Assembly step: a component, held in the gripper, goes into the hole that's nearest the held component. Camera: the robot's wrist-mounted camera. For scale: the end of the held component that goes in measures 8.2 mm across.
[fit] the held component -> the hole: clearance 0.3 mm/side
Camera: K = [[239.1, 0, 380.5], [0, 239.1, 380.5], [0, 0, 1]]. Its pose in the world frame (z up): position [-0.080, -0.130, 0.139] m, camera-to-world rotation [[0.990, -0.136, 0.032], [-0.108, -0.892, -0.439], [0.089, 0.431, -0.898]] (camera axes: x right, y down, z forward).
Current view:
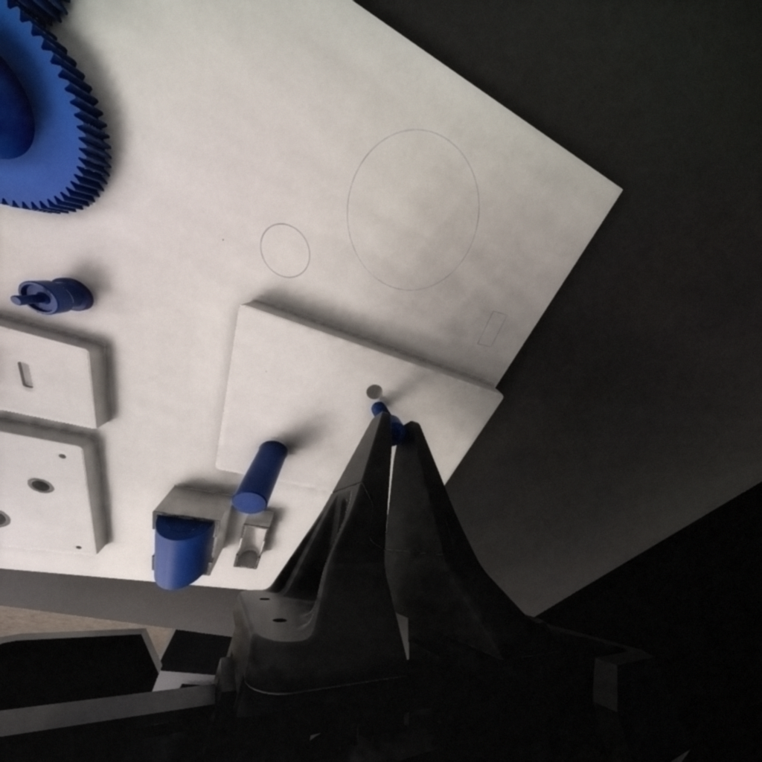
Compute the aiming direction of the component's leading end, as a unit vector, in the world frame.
[-0.18, -0.07, -0.98]
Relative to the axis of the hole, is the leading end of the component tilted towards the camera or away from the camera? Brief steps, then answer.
Leading end at (378, 407)
20 mm back along its center line: (388, 425)
If it were straight, that would be at (381, 429)
The difference has a component of 2.4 px towards the camera
At about 1.65 px/mm, that's 2.4 / 1.65 = 1.5 mm
Its tail end leans asin(1.5 / 20) = 4° that way, so its leading end points away from the camera
Final answer: away
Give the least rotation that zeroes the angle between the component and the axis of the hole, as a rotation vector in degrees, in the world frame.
[4, -11, 0]
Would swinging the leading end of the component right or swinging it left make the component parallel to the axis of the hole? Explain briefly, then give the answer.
Leading end at (378, 407)
20 mm back along its center line: (388, 425)
If it were straight, that would be at (381, 429)
The difference has a component of 7.5 px right
At about 2.03 px/mm, that's 7.5 / 2.03 = 3.7 mm
Its tail end leans asin(3.7 / 20) = 11° that way, so its leading end points left
Final answer: right
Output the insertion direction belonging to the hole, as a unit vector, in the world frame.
[0.00, 0.00, -1.00]
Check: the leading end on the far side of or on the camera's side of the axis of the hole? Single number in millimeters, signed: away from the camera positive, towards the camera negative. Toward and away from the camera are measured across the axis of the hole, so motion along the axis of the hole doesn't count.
8.8
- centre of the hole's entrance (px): (374, 392)
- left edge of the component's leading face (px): (371, 409)
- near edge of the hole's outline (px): (373, 385)
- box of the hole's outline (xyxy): [366, 385, 382, 399]
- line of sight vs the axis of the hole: 29°
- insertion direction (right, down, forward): [-0.09, -0.43, 0.90]
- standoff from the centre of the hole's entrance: 2.6 mm
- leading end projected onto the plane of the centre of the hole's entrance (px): (377, 405)
